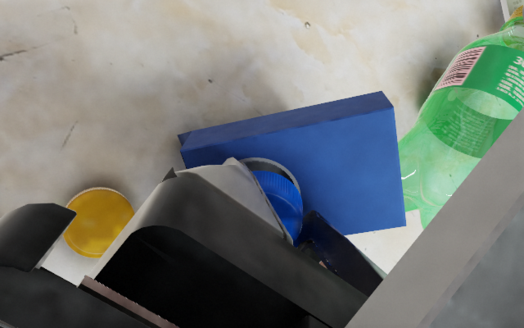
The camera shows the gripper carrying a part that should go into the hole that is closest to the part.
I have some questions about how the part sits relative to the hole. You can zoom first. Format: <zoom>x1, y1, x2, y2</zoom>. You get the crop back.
<zoom>190, 110, 340, 260</zoom>
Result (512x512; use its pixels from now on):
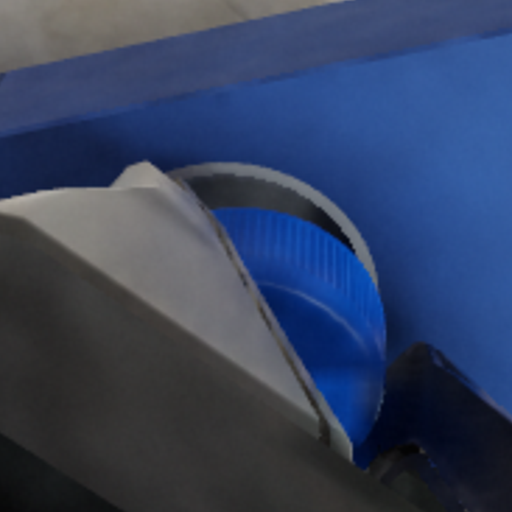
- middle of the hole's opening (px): [229, 297]
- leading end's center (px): [244, 328]
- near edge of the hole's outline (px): [247, 176]
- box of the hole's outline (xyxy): [94, 174, 365, 409]
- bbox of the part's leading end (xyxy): [106, 206, 384, 439]
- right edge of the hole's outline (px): [364, 317]
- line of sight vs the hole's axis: 31 degrees
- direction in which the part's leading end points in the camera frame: [0.05, -0.46, 0.89]
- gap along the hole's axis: 6.9 mm
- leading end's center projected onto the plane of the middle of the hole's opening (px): [249, 295]
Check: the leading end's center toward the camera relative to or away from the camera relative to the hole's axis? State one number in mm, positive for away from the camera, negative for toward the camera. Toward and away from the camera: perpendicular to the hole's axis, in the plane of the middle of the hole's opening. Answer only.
-0.6
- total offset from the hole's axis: 2.3 mm
